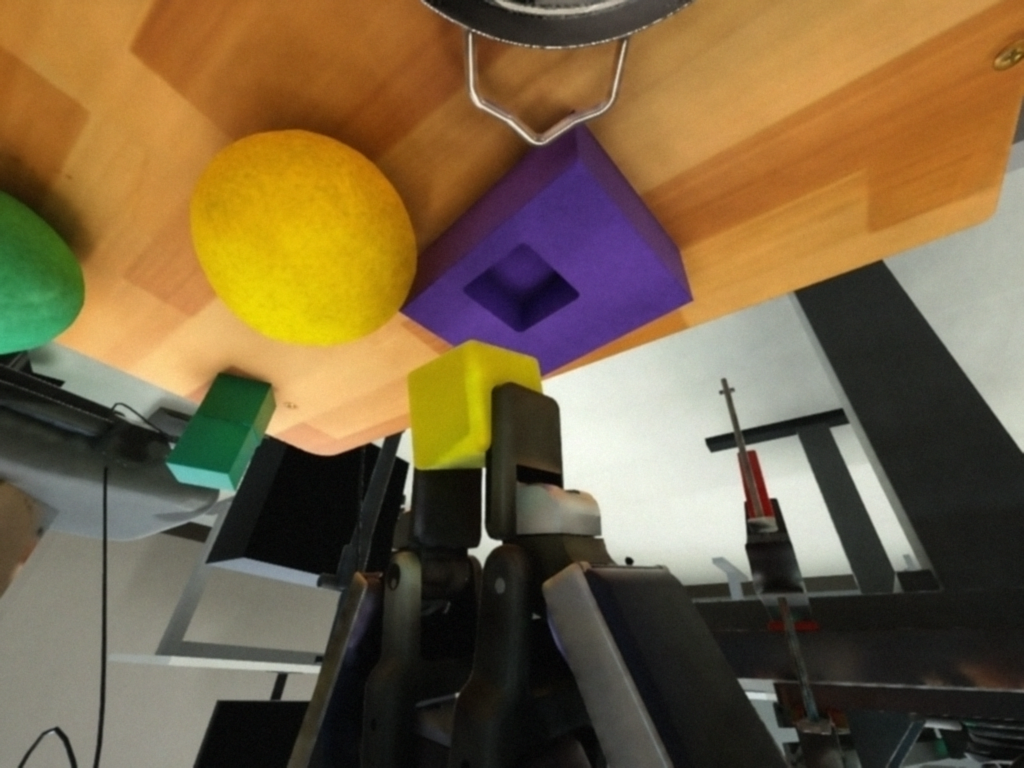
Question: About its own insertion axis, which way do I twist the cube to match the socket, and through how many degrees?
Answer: Counterclockwise, through 2 degrees.
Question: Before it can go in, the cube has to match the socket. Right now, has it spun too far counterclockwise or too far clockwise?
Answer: clockwise
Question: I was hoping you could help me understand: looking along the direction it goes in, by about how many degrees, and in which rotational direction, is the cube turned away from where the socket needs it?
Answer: 2° clockwise
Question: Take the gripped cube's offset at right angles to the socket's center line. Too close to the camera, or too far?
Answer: Too close.
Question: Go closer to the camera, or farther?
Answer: Farther.
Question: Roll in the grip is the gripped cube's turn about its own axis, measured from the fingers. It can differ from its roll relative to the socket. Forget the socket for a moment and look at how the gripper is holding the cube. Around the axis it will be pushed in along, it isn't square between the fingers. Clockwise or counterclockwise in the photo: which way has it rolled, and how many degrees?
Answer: clockwise, 4 degrees
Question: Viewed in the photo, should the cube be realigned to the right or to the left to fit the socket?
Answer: Right
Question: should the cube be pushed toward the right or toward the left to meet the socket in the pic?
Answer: toward the right
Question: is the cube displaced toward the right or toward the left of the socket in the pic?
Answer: toward the left
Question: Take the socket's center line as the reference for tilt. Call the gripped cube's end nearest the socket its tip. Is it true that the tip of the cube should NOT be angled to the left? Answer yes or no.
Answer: yes
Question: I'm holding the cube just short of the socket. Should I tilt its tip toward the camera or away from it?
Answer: Away from the camera.
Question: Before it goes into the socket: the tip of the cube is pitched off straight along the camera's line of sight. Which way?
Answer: Toward the lens
